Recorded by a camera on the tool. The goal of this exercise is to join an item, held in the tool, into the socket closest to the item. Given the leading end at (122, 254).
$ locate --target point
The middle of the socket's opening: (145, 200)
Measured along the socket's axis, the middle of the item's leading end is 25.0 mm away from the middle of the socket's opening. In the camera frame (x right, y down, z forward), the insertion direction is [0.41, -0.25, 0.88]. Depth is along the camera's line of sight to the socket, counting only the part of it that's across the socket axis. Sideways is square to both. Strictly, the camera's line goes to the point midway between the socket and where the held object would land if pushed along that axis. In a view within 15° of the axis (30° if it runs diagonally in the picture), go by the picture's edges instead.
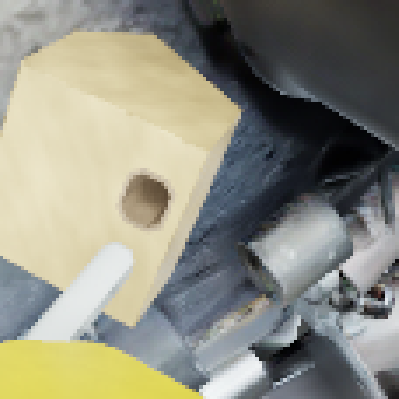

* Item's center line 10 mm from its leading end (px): (88, 295)
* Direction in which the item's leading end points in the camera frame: [0.53, -0.46, 0.71]
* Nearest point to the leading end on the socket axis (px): (90, 261)
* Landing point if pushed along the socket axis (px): (174, 193)
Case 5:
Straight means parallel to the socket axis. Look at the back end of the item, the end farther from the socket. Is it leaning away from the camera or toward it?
Away
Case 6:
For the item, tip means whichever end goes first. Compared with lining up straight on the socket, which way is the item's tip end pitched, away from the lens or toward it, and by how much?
Toward the lens, 17°
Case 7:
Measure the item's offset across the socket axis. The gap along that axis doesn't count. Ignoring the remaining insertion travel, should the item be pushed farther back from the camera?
Yes.
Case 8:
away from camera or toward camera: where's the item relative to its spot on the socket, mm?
toward camera, 5.2 mm
